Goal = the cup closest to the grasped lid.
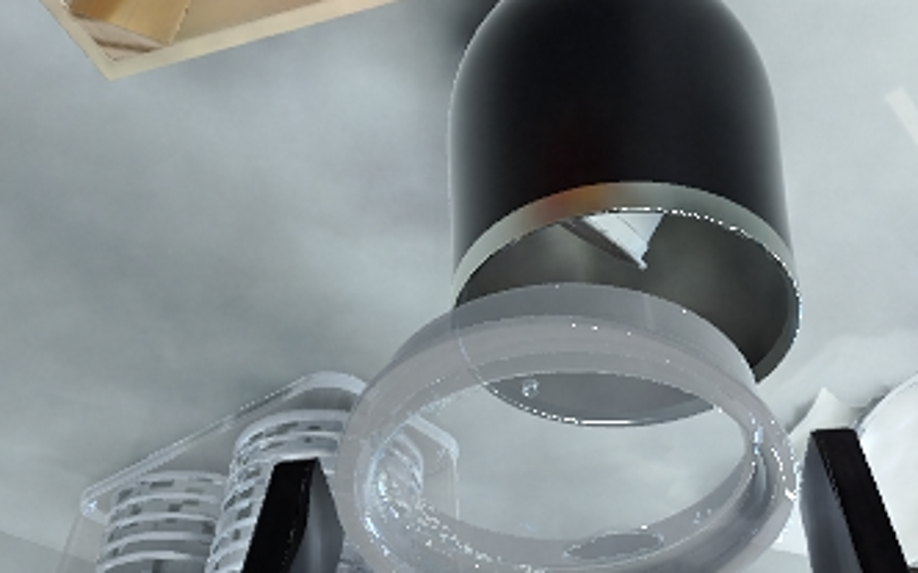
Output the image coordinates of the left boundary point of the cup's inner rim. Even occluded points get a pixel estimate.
x=458, y=340
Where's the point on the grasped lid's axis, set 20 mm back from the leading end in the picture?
x=571, y=521
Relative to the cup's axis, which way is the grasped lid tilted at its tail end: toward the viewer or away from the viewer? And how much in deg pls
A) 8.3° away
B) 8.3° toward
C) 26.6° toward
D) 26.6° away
B
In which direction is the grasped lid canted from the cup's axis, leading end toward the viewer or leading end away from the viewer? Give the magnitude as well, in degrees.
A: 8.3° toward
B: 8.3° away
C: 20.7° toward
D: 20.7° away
B
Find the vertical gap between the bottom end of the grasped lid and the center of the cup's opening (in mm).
35.2 mm
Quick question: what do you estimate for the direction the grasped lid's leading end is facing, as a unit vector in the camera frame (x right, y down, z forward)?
[-0.04, -0.64, 0.77]
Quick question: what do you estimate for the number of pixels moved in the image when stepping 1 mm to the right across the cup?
4.5
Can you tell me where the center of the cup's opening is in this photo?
x=626, y=333
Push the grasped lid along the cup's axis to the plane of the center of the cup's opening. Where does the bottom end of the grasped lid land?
x=567, y=285
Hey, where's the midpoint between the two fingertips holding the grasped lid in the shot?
x=566, y=427
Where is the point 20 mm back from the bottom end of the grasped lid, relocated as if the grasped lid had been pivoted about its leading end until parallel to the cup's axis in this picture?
x=571, y=530
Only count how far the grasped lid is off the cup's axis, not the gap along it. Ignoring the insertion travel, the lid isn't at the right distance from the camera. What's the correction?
Move it farther from the camera.
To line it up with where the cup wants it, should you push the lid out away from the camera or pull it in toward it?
Push out
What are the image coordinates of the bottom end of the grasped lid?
x=569, y=429
